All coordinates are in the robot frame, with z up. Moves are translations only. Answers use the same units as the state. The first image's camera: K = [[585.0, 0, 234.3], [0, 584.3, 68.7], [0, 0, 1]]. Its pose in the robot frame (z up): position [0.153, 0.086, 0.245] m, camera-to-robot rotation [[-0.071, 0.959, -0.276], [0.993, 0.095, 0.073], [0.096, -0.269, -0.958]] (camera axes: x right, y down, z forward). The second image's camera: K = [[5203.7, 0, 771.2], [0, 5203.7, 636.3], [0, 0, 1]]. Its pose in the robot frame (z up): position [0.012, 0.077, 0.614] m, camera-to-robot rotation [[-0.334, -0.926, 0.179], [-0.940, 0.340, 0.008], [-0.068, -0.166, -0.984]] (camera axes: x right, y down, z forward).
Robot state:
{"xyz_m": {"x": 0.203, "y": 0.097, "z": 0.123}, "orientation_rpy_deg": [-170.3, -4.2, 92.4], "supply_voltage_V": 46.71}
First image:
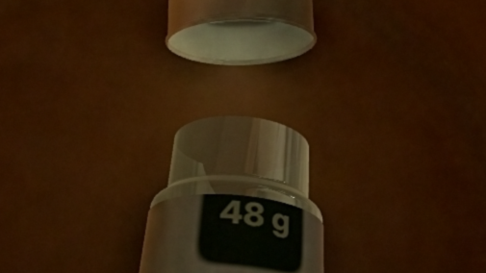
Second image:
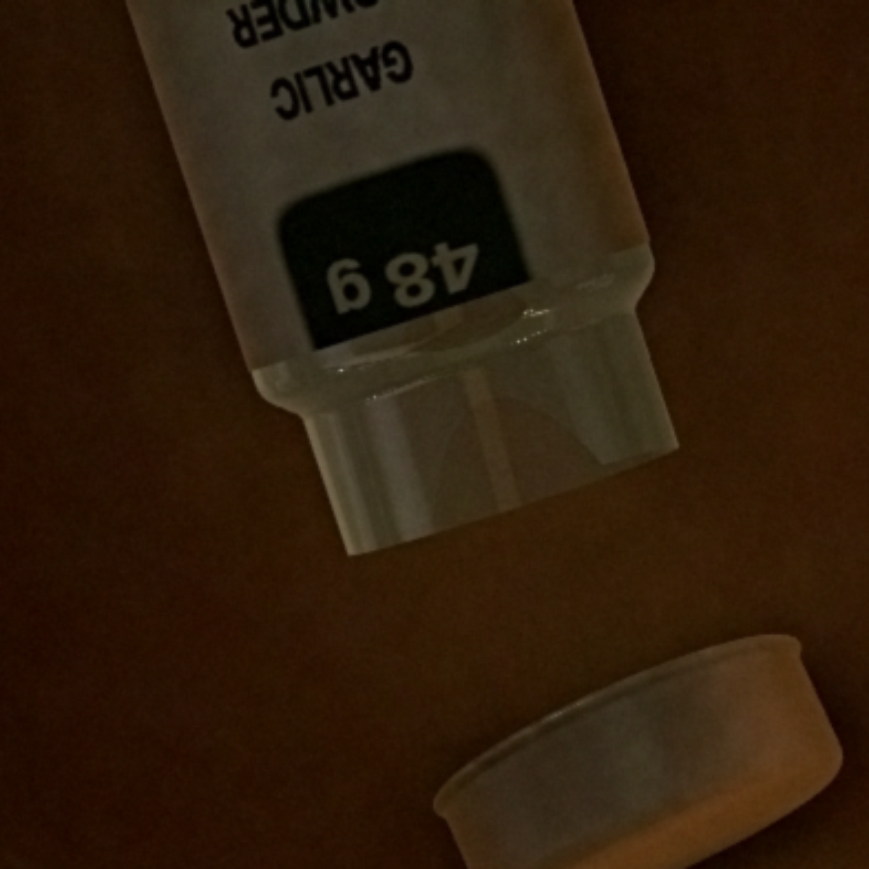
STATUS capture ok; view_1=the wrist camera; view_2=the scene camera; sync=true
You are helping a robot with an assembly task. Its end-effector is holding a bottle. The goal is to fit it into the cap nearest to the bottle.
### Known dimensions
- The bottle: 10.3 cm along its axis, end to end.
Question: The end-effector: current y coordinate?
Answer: 0.097 m
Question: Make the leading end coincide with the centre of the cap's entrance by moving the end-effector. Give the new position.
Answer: {"x": 0.176, "y": 0.094, "z": 0.129}
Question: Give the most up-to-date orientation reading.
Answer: [-170.3, -4.2, 92.4]
